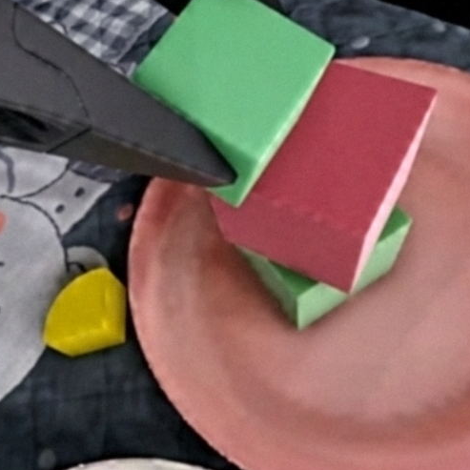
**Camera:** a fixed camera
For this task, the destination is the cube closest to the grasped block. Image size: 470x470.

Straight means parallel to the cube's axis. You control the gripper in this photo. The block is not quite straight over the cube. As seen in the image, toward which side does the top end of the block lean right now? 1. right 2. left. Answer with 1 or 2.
1
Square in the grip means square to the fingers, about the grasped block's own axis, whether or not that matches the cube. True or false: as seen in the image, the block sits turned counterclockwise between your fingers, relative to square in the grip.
False
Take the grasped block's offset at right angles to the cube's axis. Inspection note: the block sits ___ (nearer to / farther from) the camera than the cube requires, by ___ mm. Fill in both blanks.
Nearer to, 12 mm
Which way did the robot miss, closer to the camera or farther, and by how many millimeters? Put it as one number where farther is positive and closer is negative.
-12 mm
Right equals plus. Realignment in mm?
25 mm
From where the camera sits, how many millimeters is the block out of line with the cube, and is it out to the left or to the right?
25 mm, to the left
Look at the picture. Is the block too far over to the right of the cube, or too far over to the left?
left
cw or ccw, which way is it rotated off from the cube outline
cw
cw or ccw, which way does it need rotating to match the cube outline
ccw
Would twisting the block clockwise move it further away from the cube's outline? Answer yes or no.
Yes
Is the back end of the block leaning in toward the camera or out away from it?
toward
